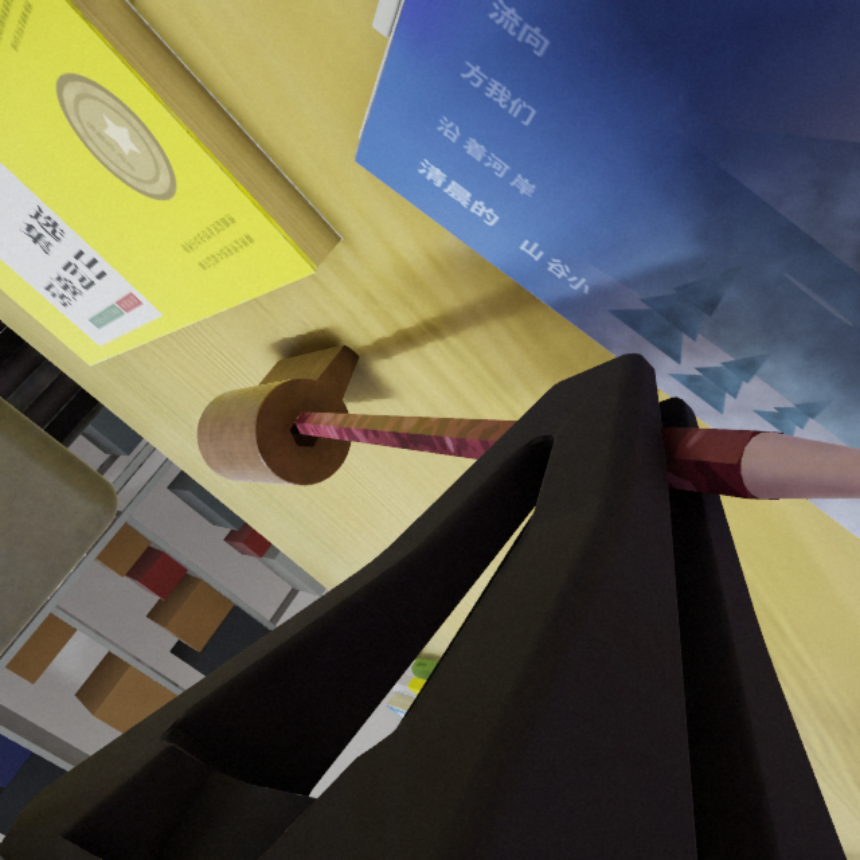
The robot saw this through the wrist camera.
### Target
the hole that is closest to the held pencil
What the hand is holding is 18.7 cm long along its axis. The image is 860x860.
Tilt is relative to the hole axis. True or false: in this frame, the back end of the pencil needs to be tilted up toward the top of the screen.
True

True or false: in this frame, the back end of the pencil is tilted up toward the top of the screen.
False

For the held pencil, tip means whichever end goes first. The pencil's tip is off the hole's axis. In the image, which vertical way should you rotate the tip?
Down

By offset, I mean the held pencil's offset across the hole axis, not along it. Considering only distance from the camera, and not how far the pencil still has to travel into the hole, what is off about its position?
It is too close to the camera

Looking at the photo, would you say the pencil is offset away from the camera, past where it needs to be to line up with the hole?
No

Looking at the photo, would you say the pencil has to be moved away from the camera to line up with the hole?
Yes

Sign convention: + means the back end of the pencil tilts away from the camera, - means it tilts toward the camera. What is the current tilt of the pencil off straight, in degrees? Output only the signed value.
-11.8

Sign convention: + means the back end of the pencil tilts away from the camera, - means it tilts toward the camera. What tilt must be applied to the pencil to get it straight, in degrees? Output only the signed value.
+11.8

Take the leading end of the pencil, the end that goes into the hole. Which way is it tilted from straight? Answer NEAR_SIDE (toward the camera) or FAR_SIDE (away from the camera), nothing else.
FAR_SIDE

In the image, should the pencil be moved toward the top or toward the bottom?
Bottom
